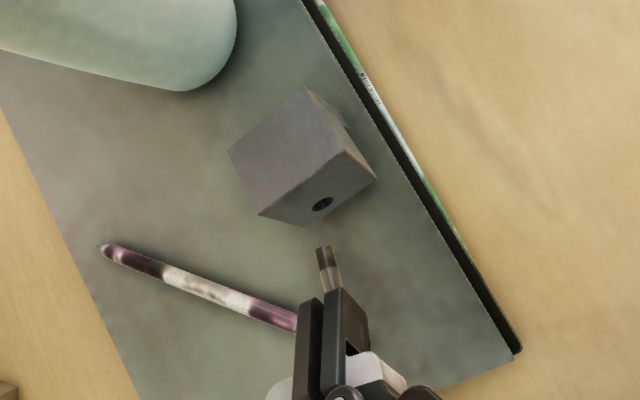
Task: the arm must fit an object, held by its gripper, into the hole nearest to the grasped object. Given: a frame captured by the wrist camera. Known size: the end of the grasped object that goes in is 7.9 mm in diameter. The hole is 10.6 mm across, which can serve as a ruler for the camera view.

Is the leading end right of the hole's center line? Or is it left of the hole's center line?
left
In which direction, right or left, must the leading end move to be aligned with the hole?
right
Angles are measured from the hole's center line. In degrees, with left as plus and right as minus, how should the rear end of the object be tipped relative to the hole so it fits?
-12°
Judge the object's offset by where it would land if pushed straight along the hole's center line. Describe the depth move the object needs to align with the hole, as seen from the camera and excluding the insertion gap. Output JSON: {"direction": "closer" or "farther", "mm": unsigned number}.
{"direction": "closer", "mm": 6.0}
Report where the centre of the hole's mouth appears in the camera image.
(322, 204)
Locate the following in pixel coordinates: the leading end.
(322, 247)
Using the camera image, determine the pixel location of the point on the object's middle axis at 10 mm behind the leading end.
(328, 269)
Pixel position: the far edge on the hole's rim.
(324, 208)
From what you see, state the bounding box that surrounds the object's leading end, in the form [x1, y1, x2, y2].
[314, 243, 331, 251]
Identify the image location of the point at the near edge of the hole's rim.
(320, 199)
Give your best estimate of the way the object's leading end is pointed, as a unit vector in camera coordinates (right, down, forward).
[-0.24, -0.84, 0.48]
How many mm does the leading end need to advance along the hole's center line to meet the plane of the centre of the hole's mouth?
15.2 mm
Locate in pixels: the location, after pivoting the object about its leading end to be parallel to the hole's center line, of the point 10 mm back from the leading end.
(333, 268)
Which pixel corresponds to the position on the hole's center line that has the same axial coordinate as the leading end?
(339, 233)
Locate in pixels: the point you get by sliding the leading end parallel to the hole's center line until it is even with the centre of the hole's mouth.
(307, 218)
